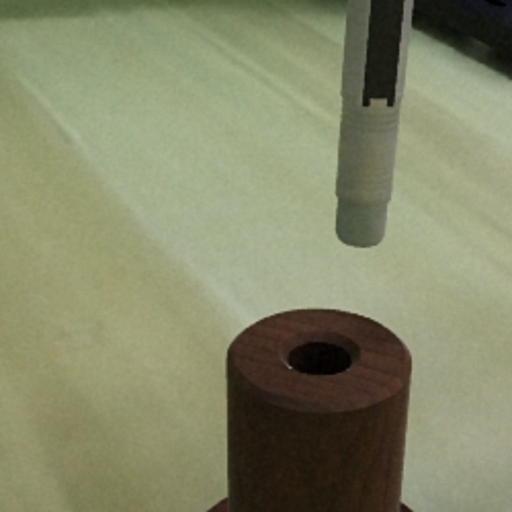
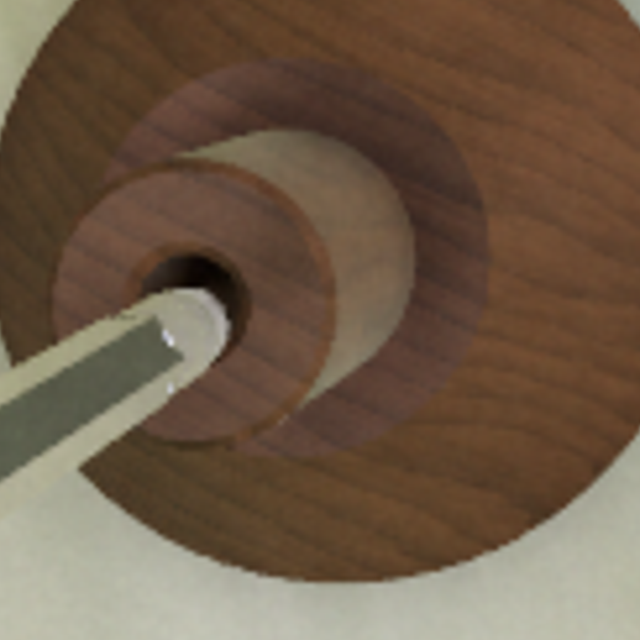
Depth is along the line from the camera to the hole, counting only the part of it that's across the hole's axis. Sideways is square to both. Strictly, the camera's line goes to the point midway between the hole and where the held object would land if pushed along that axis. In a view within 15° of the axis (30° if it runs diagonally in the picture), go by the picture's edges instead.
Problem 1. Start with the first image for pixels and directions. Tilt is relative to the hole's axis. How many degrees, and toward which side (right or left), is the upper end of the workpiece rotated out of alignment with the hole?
2° to the right

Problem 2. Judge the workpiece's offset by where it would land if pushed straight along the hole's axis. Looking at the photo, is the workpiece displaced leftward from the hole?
No

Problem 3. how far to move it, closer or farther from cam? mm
closer, 1.1 mm

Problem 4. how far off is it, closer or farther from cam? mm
farther, 1.1 mm

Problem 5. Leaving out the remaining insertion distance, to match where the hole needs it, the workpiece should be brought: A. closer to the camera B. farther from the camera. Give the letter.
A
